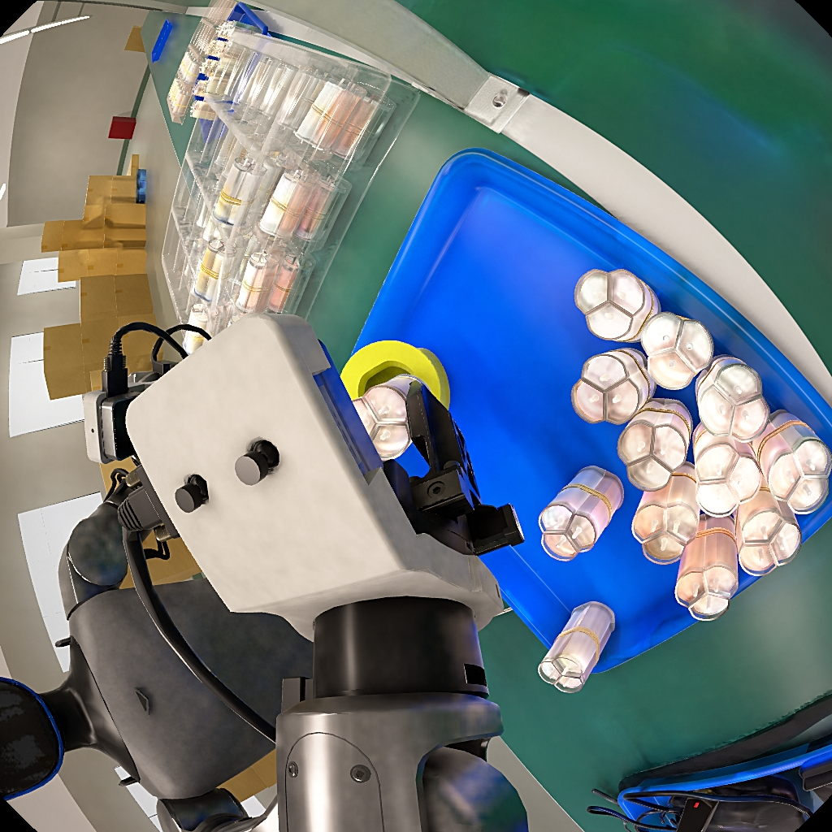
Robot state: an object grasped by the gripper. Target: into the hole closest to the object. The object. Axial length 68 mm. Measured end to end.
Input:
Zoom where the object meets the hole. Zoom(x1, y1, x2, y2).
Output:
zoom(320, 330, 470, 480)
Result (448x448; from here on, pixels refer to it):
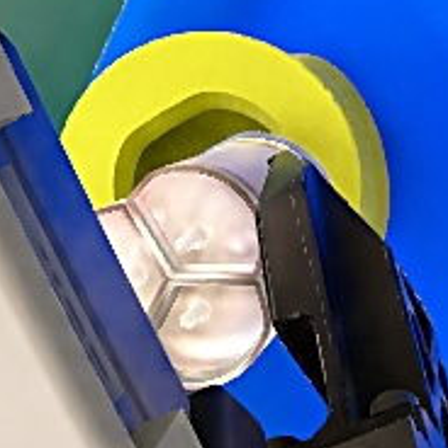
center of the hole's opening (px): (206, 183)
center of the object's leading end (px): (249, 225)
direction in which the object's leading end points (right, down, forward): [0.16, -0.15, 0.98]
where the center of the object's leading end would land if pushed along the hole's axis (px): (250, 225)
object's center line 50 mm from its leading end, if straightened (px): (246, 226)
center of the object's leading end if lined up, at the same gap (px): (204, 182)

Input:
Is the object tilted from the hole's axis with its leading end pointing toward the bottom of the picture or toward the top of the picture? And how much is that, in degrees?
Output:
up, 7°

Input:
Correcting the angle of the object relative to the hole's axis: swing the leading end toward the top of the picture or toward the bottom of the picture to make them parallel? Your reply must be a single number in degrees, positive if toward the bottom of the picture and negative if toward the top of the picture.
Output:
7

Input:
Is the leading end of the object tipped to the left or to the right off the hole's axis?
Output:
right

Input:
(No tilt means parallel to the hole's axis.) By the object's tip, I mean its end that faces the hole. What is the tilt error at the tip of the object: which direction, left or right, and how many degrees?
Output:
Right, 10°

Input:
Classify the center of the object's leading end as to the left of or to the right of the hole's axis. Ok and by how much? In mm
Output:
right, 9.2 mm

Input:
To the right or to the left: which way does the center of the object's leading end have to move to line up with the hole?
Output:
left

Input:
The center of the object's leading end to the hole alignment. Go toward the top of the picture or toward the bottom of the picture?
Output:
up

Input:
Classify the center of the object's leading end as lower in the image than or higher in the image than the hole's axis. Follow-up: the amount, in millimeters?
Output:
lower, 8.9 mm
